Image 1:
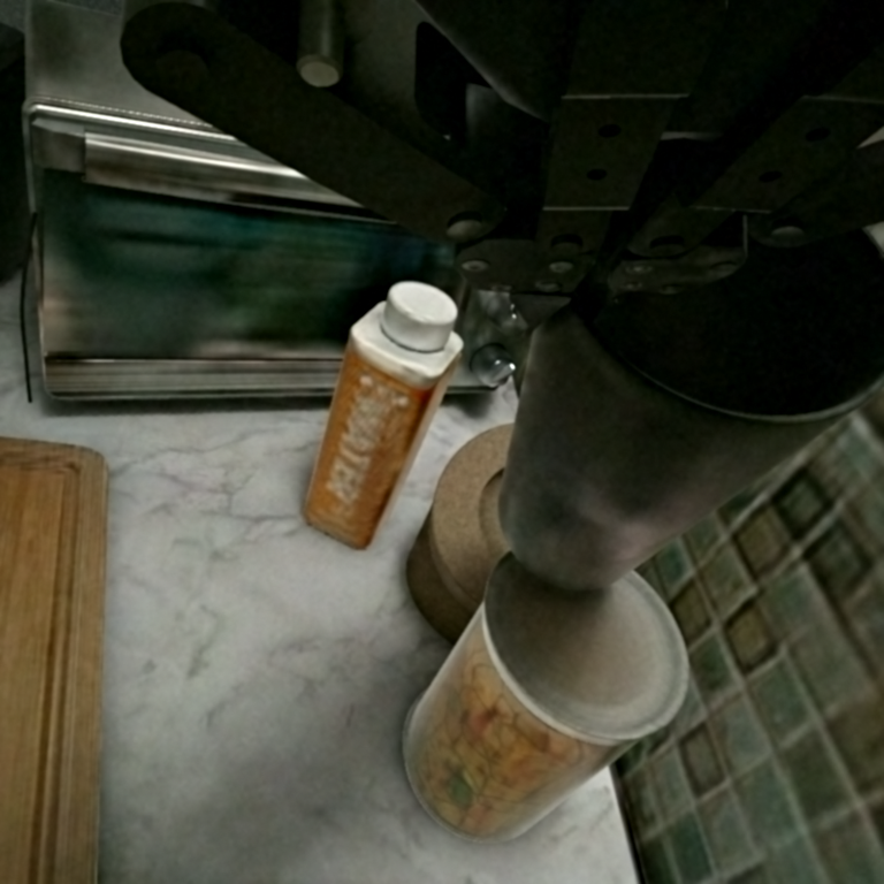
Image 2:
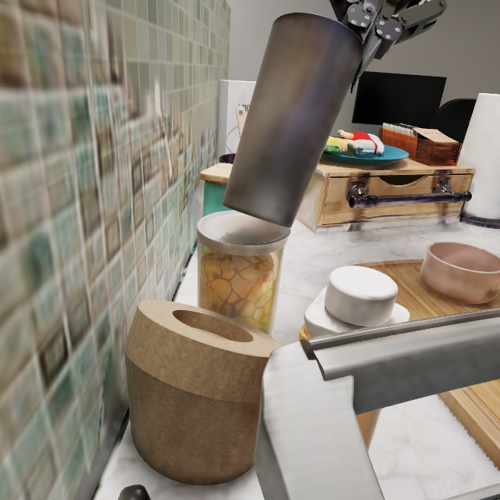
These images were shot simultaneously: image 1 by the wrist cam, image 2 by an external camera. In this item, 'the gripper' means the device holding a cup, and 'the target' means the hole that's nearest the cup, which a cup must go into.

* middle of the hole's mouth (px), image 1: (536, 517)
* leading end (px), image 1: (570, 515)
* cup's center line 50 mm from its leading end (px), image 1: (599, 471)
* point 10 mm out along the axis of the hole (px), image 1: (540, 512)
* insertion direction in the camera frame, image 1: [-0.07, 0.38, 0.92]
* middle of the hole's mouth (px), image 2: (213, 325)
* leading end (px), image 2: (255, 217)
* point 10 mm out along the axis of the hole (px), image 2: (216, 314)
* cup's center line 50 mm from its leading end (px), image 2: (273, 167)
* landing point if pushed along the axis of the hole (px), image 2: (221, 321)
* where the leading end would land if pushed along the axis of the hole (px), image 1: (528, 563)
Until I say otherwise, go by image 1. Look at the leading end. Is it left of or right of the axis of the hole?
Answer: left
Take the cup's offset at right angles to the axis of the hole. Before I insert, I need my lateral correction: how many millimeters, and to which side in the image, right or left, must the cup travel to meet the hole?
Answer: 6.7 mm, right
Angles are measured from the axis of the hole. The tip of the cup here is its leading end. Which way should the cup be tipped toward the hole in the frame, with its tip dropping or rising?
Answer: rising
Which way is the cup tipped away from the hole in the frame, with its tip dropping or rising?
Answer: dropping
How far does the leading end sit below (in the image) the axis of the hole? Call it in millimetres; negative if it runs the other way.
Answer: 29.3
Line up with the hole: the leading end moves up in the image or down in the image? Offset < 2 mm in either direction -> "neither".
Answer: up
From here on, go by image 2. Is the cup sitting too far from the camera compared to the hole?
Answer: Yes
